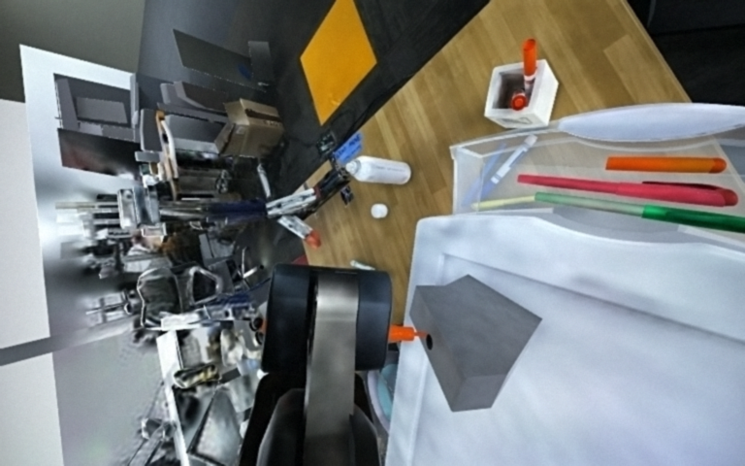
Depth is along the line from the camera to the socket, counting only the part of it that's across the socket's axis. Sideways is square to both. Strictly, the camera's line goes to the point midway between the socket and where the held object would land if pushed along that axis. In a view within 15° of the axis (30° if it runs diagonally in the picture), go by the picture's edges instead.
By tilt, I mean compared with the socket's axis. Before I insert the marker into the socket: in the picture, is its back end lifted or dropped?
Lifted

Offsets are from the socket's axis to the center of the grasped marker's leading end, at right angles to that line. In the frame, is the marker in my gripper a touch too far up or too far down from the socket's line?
up

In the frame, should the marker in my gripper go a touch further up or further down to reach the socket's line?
down

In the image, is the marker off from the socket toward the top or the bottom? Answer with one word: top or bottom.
top
